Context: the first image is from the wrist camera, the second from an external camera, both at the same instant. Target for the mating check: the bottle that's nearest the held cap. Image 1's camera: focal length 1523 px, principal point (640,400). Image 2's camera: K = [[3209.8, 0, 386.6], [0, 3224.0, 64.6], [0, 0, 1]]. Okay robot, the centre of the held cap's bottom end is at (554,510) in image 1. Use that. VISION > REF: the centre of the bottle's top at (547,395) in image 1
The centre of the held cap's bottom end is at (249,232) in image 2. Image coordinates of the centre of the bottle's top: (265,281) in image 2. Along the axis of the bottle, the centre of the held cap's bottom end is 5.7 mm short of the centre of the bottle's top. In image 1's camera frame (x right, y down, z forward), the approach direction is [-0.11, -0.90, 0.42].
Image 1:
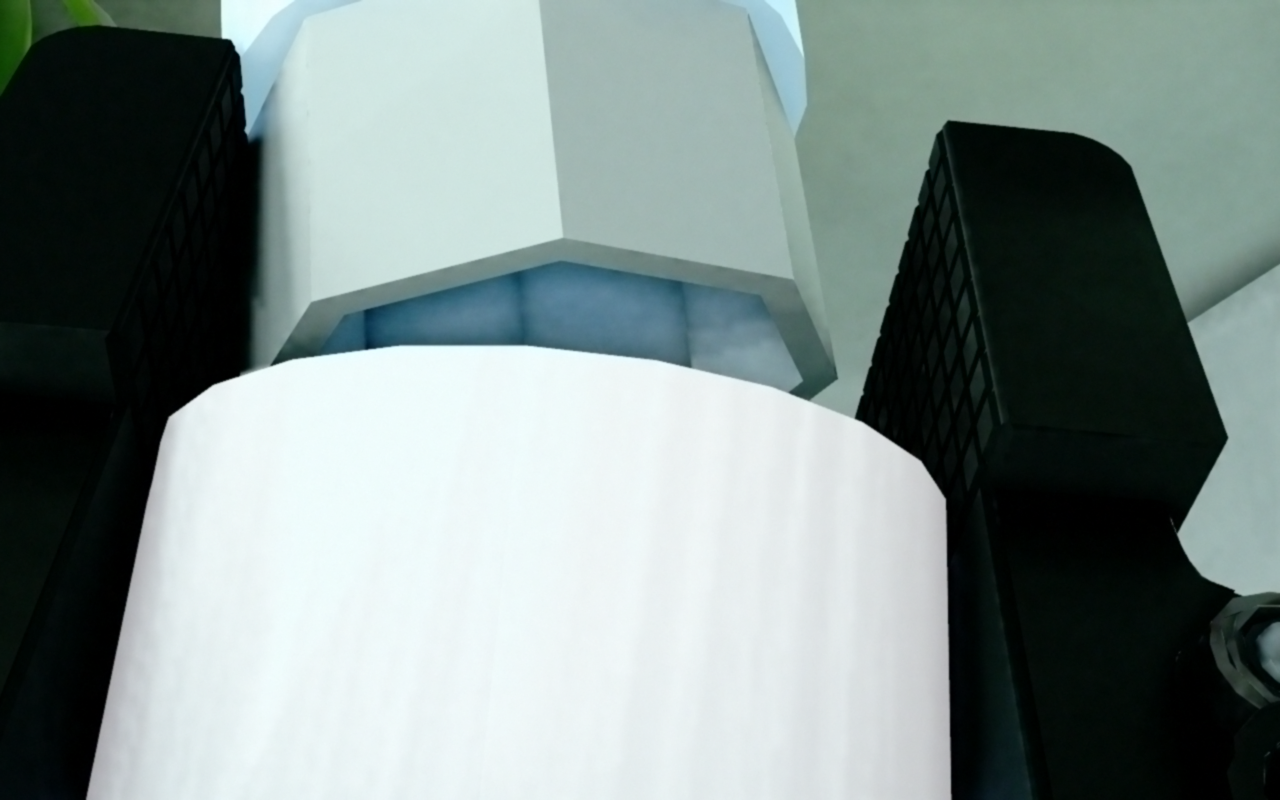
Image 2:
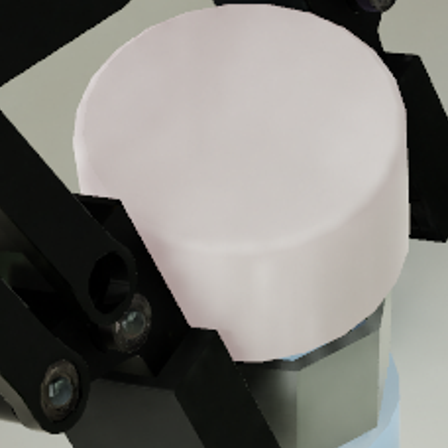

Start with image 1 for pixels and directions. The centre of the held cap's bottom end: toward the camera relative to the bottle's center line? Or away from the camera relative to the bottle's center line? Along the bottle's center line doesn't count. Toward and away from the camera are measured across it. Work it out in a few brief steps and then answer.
Image 1: leading end at (554,510), bottle at (547,395)
Image 2: leading end at (249,232), bottle at (265,281)
Let g be the gap along the axis, d the offset away from image 1's camera, and s the offset to the right in image 1
s ≈ -0.2 mm
In image 1 it looks 4.5 mm out along the axis: 0.9 g + 0.43 d = 4.5
In image 2 it looks -1.5 mm across the axis (right is positive): 0.89 d + 0.45 s = -1.5
Solving: g = 5.8 mm, d = -1.6 mm
Answer: toward
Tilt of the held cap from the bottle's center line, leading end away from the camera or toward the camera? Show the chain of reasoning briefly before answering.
If it were straight, the held cap would be seen about 69° from end-on
It's seen about 71° from end-on
Its back end leans 71 - 69 = 2° away from the camera, so its leading end points toward the camera
Answer: toward
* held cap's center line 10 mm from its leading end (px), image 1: (530,770)
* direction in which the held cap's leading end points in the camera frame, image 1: [0.06, -0.92, 0.39]
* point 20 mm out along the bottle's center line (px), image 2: (265,117)
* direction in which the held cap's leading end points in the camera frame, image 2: [0.02, 0.67, 0.75]
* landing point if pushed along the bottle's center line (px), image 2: (249,277)
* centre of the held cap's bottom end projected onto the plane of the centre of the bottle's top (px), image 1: (542,378)
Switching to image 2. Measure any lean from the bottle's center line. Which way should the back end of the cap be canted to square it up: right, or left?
It should be canted right.
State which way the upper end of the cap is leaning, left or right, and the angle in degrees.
Left, 3 degrees
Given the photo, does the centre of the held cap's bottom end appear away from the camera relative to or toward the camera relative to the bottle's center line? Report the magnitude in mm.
0.6 mm away
